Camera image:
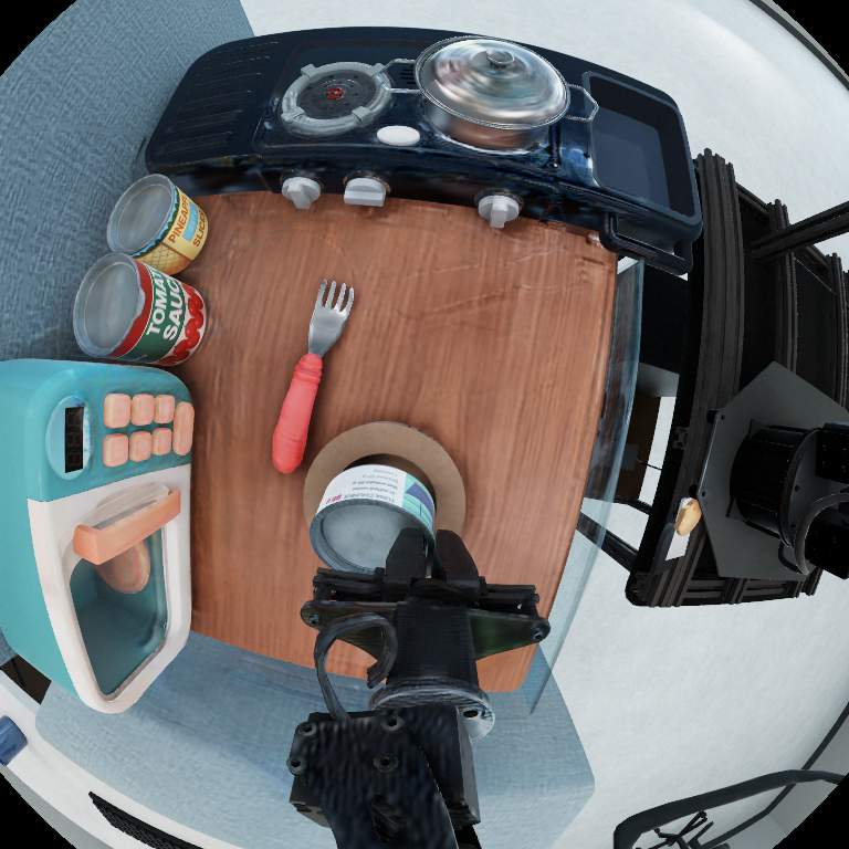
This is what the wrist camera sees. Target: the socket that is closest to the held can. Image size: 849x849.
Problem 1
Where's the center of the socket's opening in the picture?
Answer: (382,506)

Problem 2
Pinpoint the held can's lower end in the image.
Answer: (379,508)

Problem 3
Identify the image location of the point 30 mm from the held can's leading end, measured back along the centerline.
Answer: (371,545)

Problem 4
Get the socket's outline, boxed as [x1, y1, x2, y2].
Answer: [330, 453, 436, 555]

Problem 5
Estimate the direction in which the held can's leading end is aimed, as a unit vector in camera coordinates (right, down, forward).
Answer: [0.04, -0.48, 0.88]

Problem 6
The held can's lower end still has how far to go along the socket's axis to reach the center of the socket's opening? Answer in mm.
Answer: Hard to tell at this size: about 2 to 28 mm. A closer look would help.

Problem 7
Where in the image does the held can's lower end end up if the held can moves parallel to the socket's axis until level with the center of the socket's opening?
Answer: (381,500)

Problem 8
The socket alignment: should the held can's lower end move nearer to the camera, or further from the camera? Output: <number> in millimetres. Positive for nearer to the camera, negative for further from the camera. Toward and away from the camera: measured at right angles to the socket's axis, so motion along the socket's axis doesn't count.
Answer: -4

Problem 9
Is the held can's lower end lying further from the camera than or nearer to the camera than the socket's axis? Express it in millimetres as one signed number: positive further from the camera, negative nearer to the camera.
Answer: -4

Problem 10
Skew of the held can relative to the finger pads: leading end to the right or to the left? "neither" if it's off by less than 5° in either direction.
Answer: neither

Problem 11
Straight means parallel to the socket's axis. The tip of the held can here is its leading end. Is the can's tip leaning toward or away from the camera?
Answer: It's leaning toward the camera.
